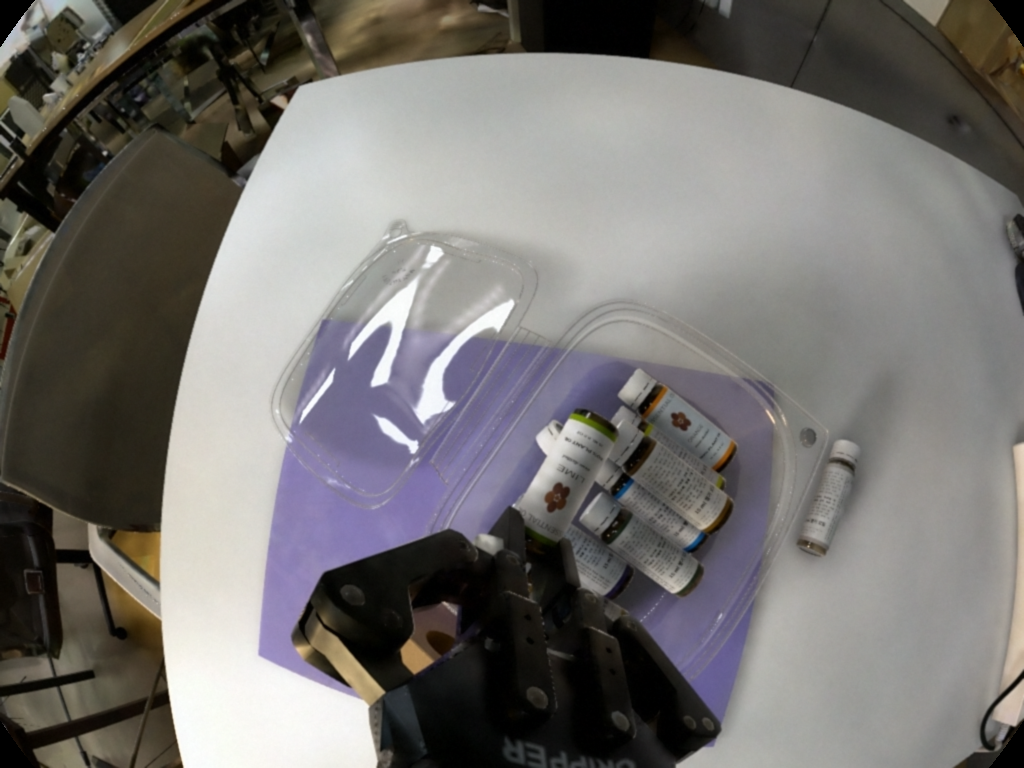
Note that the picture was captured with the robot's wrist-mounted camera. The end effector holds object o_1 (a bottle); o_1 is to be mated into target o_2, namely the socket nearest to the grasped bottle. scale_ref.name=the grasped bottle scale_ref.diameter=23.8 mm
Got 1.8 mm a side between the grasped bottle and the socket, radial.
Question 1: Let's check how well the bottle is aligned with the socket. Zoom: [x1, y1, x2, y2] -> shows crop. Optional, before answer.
[380, 370, 740, 730]
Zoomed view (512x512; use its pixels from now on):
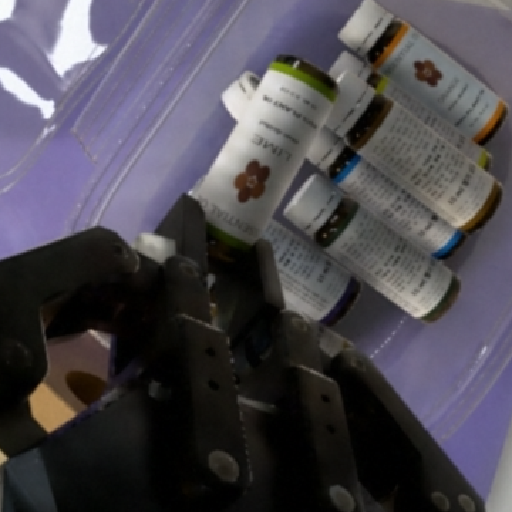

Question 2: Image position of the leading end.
(198, 263)

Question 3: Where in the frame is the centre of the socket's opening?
(101, 396)

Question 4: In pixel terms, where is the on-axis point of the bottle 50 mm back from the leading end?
(279, 125)

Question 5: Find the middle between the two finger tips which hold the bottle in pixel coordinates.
(208, 241)

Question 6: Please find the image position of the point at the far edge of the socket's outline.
(110, 384)

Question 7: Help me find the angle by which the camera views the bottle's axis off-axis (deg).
80.9°

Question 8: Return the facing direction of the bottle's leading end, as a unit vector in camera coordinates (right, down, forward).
[-0.51, 0.84, -0.18]

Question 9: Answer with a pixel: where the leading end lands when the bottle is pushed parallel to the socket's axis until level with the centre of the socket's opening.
(104, 401)

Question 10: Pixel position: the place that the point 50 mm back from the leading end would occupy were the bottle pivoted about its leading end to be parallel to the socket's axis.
(283, 127)

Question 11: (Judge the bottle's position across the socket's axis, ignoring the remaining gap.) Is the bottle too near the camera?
Yes

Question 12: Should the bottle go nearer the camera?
No

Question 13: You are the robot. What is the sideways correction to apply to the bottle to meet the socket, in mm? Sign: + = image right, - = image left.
-1.5 mm

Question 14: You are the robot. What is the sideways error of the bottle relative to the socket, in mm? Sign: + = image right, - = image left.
+1.5 mm

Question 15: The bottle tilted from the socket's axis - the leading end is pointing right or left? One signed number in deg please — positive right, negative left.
1.5

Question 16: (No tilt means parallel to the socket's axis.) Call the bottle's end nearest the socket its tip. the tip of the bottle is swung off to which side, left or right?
right

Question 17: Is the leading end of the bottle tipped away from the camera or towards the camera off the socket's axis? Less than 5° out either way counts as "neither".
neither
